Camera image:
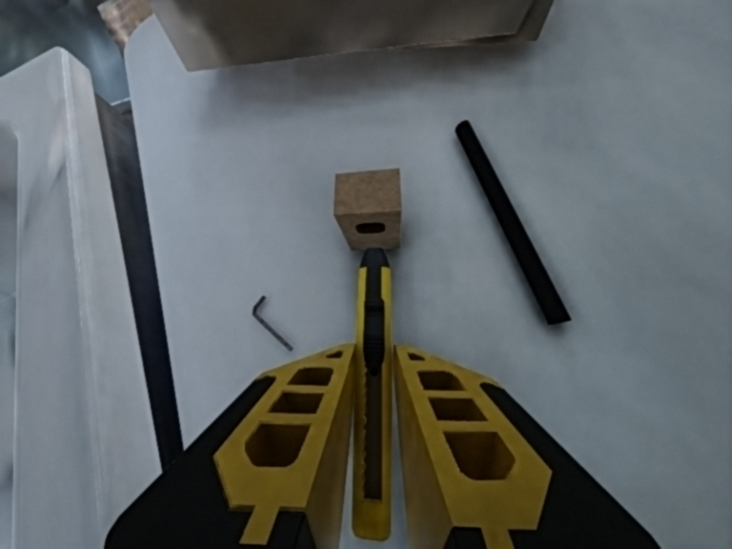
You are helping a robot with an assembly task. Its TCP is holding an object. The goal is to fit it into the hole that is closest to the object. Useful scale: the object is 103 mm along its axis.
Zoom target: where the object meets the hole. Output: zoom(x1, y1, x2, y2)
zoom(230, 180, 430, 380)
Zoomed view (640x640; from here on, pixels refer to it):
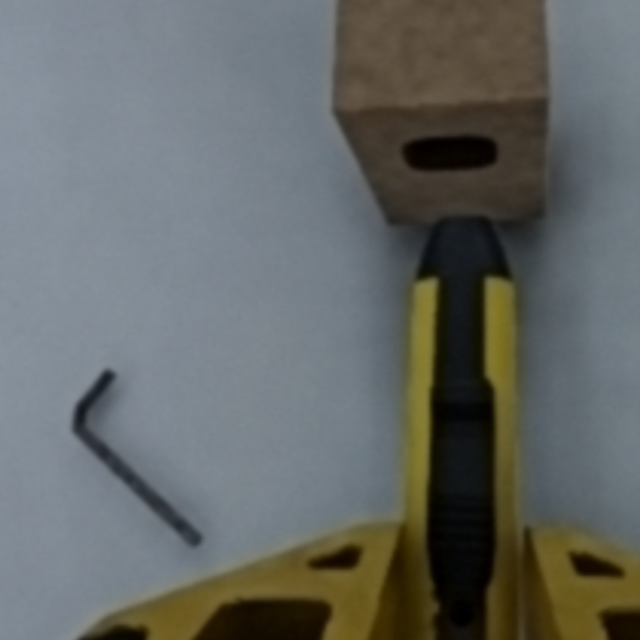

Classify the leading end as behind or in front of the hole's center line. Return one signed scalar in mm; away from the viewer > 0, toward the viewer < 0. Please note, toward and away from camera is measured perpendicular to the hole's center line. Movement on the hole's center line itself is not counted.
-6

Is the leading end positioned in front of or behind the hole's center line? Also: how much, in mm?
6 mm in front

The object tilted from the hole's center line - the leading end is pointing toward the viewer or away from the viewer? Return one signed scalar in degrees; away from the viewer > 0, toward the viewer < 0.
3

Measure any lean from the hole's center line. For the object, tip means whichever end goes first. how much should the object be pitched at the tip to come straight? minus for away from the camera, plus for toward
+3°

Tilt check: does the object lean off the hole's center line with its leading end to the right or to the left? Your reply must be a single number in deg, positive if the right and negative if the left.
1

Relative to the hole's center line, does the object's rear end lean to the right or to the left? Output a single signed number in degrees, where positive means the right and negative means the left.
-1

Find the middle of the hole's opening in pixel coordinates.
[450, 154]

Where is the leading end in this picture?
[465, 225]

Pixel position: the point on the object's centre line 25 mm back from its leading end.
[462, 388]

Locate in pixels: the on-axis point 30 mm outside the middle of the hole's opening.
[450, 331]

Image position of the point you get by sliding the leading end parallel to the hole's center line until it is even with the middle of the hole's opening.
[464, 136]

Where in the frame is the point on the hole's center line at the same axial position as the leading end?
[450, 239]

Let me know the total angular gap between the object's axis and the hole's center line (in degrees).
3
